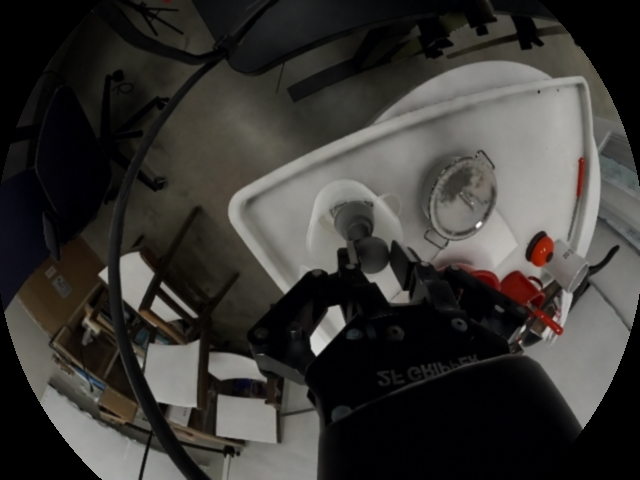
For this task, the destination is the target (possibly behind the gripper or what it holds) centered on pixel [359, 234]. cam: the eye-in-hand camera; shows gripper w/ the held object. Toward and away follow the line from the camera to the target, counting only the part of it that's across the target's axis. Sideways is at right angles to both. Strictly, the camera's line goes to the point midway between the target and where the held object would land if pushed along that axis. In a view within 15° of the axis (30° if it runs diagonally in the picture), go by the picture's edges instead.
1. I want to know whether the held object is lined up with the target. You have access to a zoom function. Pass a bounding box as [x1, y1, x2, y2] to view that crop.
[320, 180, 420, 280]
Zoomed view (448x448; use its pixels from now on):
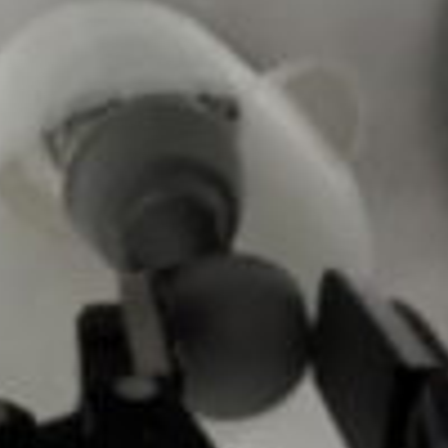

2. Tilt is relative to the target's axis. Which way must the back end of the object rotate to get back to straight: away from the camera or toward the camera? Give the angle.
Away from the camera, 8°

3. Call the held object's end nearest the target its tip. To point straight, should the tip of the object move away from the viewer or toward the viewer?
toward
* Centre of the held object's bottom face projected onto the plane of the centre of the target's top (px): [199, 261]
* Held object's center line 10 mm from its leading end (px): [238, 358]
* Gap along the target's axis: 25.2 mm
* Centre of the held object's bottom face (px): [227, 331]
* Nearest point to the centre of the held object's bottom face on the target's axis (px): [200, 311]
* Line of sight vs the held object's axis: 29°

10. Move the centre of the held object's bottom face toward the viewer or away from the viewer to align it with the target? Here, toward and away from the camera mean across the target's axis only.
Toward

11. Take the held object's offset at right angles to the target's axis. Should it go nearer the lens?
Yes
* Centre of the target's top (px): [175, 242]
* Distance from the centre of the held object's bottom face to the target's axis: 6.8 mm
